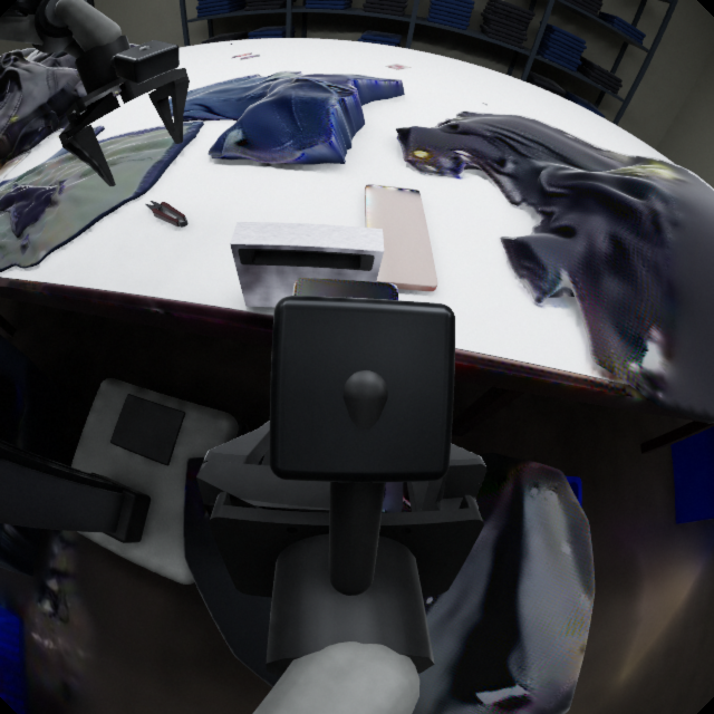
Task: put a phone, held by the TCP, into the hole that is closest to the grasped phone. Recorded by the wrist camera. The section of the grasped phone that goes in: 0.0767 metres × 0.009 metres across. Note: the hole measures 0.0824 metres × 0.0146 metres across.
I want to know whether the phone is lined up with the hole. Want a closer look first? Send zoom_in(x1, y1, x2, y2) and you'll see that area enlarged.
zoom_in(110, 90, 440, 420)
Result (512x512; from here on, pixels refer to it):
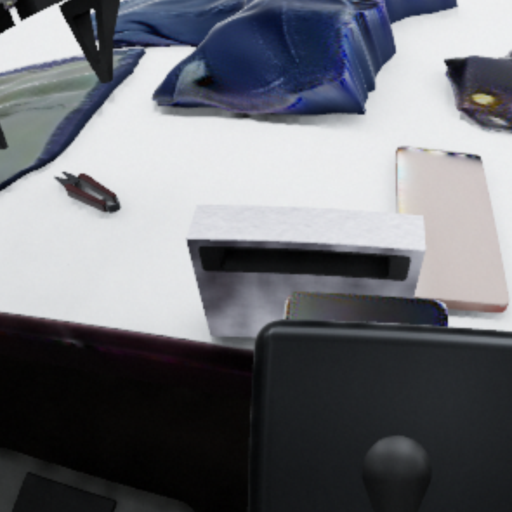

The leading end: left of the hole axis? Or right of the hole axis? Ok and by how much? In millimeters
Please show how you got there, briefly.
Leading end at [367, 298], hole at [303, 262]
Gap along the axis ≈ 12.6 mm
Pushed straight in, it lands at [367, 279]
Its miss has a component of 65.4 px right
Scale that way ≈ 2.07 px/mm
Offset = 65.4 / 2.07 = 31.6 mm
Answer: 31.6 mm right

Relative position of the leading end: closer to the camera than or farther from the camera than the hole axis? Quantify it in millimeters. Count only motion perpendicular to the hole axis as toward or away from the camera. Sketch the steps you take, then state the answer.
Leading end at [367, 298], hole at [303, 262]
Gap along the axis ≈ 12.6 mm
Pushed straight in, it lands at [367, 279]
Its miss has a component of 12.9 px farther from the camera
Scale that way ≈ 1.39 px/mm
Offset = 12.9 / 1.39 = 9.3 mm
Answer: 9.3 mm farther

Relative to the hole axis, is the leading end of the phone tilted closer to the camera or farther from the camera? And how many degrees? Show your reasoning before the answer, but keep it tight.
If it were straight, the phone would be seen about 50° from end-on
It's seen about 58° from end-on
Its rear end leans 58 - 50 = 8° farther from the camera, so its leading end points closer to the camera
Answer: 8 deg closer

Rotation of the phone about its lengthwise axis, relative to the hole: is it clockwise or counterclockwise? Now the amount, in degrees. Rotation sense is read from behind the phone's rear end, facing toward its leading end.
1 deg counterclockwise
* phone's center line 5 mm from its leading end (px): [366, 307]
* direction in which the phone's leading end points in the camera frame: [0.02, -0.94, 0.34]
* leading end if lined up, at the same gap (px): [301, 281]
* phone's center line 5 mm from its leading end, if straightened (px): [367, 306]
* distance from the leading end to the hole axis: 32.9 mm
